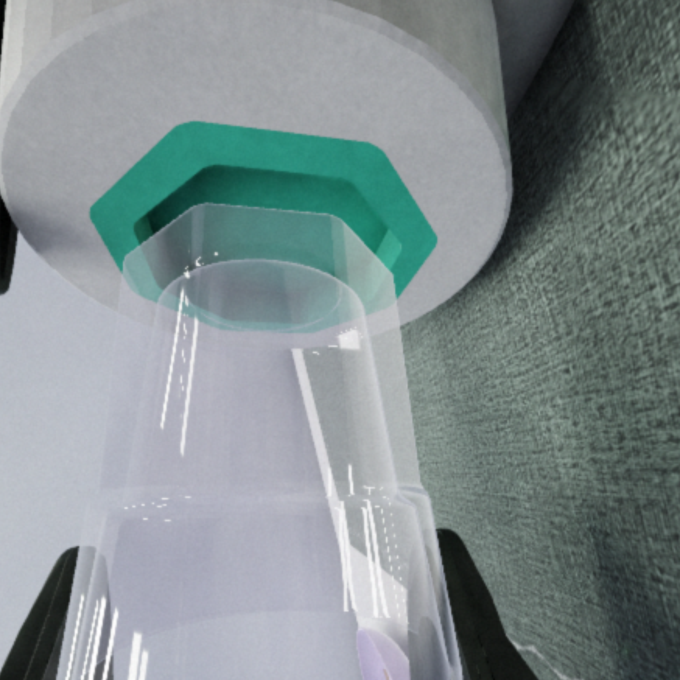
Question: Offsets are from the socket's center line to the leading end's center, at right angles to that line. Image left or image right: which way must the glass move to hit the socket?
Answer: Image right
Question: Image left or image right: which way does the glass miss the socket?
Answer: Image left
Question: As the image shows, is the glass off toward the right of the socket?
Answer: No
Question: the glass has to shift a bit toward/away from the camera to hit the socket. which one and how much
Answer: away, 8.0 mm
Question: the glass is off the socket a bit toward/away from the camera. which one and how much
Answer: toward, 8.0 mm
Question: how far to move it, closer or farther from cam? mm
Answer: farther, 8.0 mm
